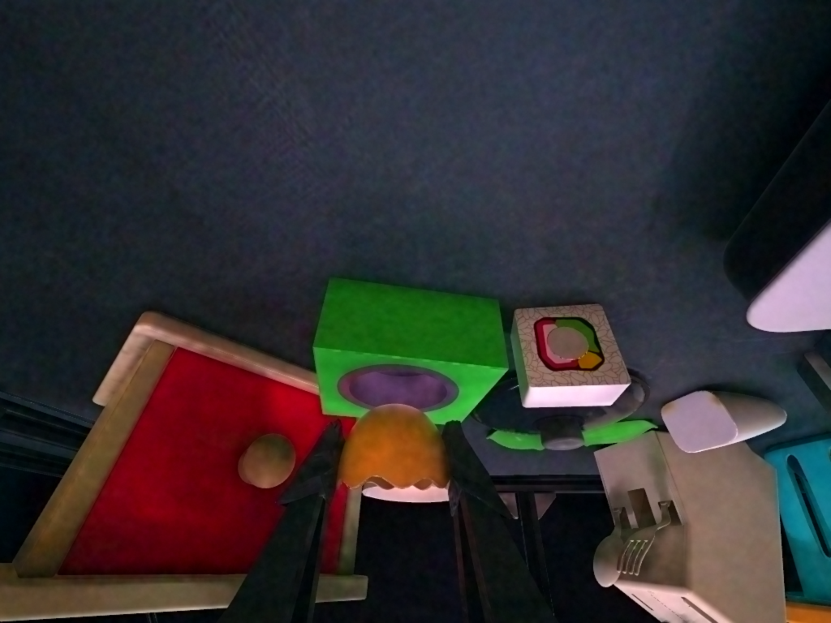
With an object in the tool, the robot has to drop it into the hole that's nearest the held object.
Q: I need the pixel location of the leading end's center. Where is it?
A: [396, 405]
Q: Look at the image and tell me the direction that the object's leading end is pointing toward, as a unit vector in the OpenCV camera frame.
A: [0.01, -0.87, 0.49]
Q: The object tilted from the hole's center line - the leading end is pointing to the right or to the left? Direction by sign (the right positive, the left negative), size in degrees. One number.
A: -1
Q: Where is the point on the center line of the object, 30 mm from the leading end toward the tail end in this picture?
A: [392, 486]
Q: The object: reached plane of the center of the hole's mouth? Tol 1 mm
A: no
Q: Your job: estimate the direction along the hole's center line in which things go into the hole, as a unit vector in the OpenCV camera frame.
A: [0.03, -0.80, 0.60]
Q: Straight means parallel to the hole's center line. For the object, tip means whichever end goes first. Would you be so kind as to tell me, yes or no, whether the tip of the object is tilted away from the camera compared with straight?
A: No
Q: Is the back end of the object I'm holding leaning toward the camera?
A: No.
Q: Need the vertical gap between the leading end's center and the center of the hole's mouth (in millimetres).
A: 6.8 mm
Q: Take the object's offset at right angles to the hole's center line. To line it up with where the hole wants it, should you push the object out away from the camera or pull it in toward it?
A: Push out
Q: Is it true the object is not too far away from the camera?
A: Yes
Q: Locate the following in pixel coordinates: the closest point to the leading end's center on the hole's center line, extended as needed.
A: [397, 407]
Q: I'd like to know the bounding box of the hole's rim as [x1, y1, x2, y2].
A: [349, 370, 447, 410]
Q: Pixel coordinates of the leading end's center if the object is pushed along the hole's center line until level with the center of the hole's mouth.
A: [397, 389]
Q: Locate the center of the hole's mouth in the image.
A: [398, 392]
